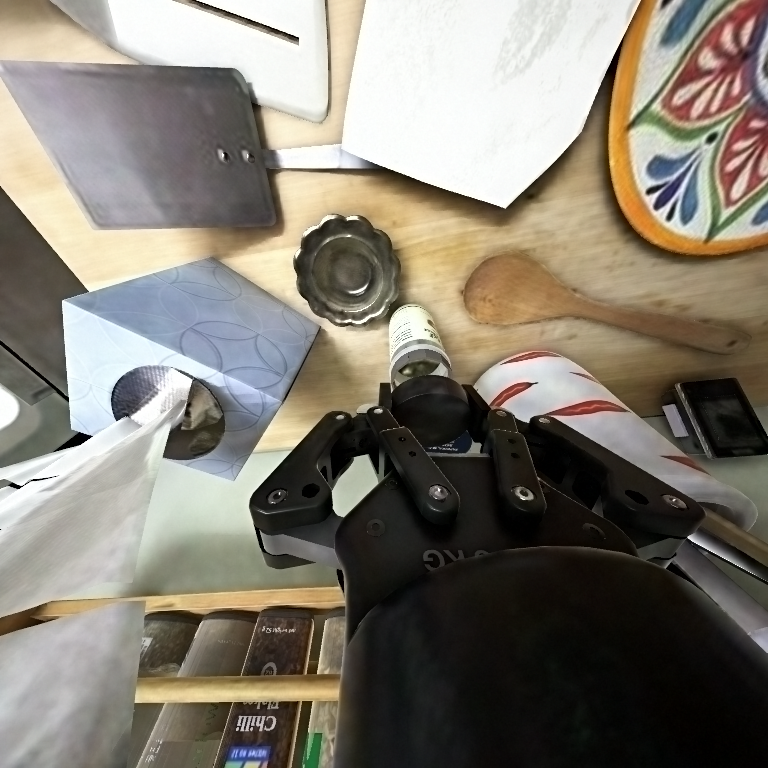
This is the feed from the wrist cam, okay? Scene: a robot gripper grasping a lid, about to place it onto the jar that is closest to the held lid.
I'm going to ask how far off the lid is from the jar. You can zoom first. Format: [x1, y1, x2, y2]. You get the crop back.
[340, 330, 480, 470]
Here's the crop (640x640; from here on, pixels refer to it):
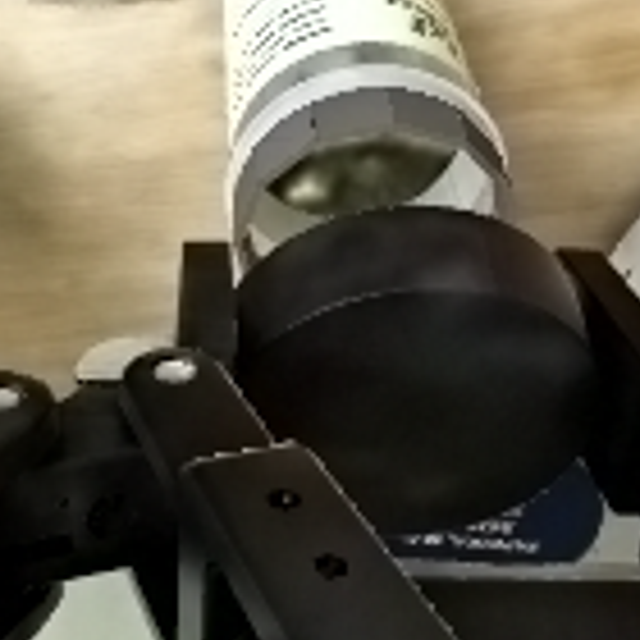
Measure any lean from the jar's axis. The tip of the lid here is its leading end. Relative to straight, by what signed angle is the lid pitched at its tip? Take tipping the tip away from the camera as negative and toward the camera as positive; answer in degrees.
+4°
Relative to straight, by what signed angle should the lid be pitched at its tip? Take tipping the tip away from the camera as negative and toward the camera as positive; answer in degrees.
-4°
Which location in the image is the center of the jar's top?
(376,245)
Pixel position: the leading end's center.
(394,343)
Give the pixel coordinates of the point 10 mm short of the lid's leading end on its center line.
(403,397)
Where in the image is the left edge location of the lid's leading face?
(218,373)
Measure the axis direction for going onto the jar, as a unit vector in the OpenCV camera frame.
[0.01, -0.60, 0.80]
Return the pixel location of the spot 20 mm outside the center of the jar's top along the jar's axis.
(392,328)
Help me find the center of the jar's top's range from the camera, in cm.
18.0 cm
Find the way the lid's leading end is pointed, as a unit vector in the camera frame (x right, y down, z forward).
[0.00, -0.66, 0.75]
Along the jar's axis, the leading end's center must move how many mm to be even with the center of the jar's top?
24 mm
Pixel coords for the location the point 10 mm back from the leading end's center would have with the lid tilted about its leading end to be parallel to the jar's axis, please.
(404,393)
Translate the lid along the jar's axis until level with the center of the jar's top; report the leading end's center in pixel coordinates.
(374,245)
